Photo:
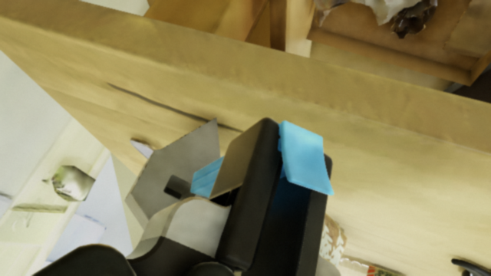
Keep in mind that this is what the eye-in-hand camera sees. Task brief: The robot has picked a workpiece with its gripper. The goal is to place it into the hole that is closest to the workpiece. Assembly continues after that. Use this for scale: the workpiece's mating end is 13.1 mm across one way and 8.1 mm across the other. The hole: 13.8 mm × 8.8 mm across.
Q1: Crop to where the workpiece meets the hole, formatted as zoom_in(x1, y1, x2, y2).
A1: zoom_in(150, 150, 250, 250)
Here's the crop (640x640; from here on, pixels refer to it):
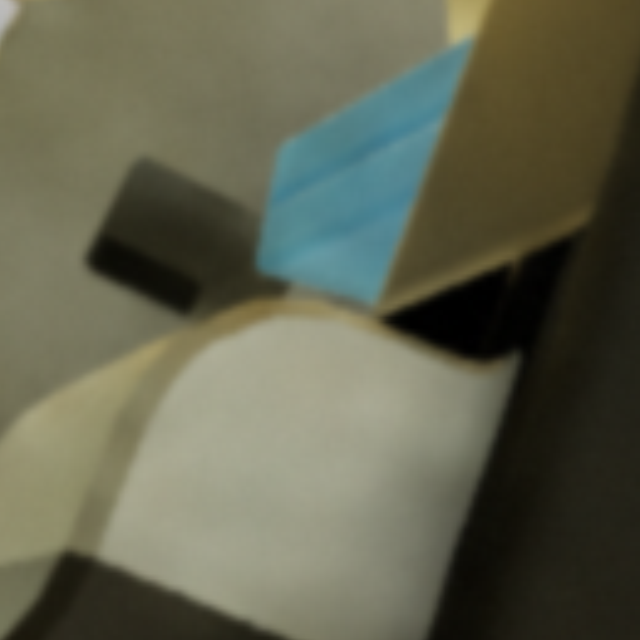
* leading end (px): x=362, y=236
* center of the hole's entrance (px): x=199, y=252
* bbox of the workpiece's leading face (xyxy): [248, 142, 467, 328]
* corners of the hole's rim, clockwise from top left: x=138, y=152, x=312, y=239, x=259, y=352, x=80, y=266
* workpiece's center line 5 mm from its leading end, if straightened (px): x=387, y=226
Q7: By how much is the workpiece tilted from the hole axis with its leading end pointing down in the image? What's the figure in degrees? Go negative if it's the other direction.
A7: 5
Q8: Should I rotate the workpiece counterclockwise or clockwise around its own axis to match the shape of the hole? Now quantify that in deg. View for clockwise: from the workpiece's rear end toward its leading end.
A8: clockwise, 12°
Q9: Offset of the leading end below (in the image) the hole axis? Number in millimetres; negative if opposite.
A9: 1.4
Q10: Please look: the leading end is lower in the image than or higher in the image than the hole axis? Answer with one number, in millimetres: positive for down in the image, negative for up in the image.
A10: 1.4
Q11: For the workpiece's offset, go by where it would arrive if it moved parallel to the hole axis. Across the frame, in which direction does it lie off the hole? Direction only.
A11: right
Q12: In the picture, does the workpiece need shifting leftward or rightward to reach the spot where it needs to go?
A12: It needs shifting leftward.
